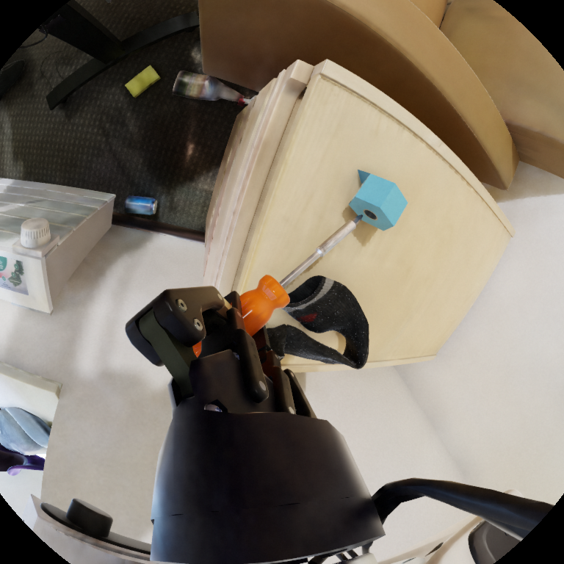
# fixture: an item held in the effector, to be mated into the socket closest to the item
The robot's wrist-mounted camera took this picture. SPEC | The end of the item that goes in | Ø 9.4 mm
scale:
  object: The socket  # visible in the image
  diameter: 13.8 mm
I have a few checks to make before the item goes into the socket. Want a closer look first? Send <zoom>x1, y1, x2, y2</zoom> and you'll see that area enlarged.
<zoom>320, 160, 420, 260</zoom>
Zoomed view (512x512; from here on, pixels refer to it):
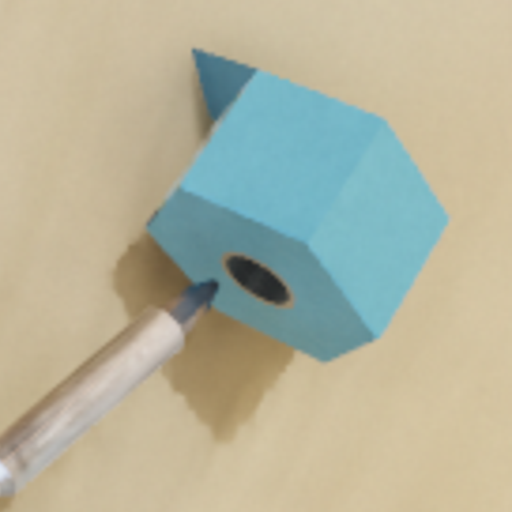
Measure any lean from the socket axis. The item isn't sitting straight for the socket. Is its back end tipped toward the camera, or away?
Toward
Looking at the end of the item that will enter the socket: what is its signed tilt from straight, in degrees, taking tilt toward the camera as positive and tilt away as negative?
-15°
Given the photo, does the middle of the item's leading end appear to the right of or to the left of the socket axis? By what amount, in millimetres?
6 mm left
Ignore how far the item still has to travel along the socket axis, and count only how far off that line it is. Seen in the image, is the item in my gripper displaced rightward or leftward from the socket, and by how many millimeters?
Leftward, 6 mm
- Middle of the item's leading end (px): (215, 283)
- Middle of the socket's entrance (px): (257, 280)
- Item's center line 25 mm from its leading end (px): (130, 357)
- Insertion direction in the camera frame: [0.58, -0.82, -0.03]
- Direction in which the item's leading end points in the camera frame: [0.74, -0.64, 0.20]
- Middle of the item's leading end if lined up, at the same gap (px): (242, 303)
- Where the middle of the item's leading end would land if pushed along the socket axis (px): (231, 260)
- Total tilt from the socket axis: 19°
